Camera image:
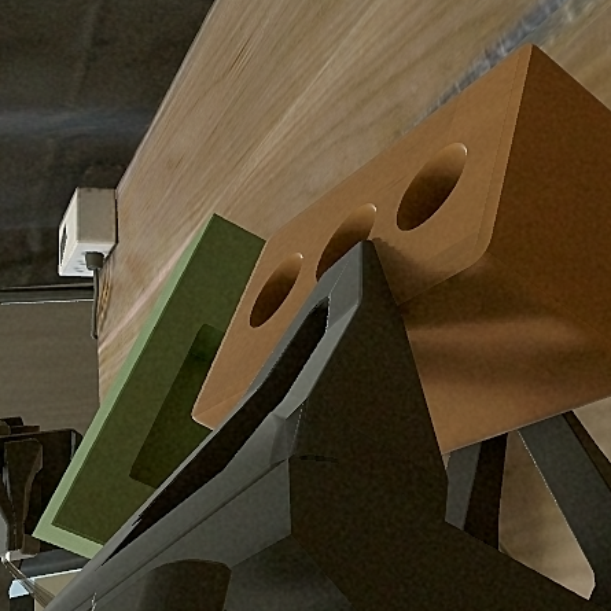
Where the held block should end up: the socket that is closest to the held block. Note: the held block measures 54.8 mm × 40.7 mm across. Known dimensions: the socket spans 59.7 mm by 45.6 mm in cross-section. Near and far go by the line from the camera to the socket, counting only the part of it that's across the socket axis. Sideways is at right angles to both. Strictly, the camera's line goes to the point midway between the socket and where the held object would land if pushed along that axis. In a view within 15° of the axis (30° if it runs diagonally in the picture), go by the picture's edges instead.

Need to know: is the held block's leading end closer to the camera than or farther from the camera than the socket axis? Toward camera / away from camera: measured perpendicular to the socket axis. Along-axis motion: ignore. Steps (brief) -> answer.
Leading end at [295, 360], socket at [224, 421]
Gap along the axis ≈ 111.2 mm
Pushed straight in, it lands at [182, 433]
Its miss has a component of 42.5 px closer to the camera
Scale that way ≈ 2.85 px/mm
Offset = 42.5 / 2.85 = 14.9 mm
Answer: closer

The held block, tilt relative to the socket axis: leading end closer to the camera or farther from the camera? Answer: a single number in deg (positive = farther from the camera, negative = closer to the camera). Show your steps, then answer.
If it were straight, the held block would be seen about 24° from end-on
It's seen about 36° from end-on
Its rear end leans 36 - 24 = 12° farther from the camera, so its leading end points closer to the camera
Answer: -12
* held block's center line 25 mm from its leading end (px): [352, 329]
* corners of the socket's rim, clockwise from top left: [202, 322], [309, 374], [248, 528], [127, 476]
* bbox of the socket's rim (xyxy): [127, 322, 309, 528]
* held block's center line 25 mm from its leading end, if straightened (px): [335, 335]
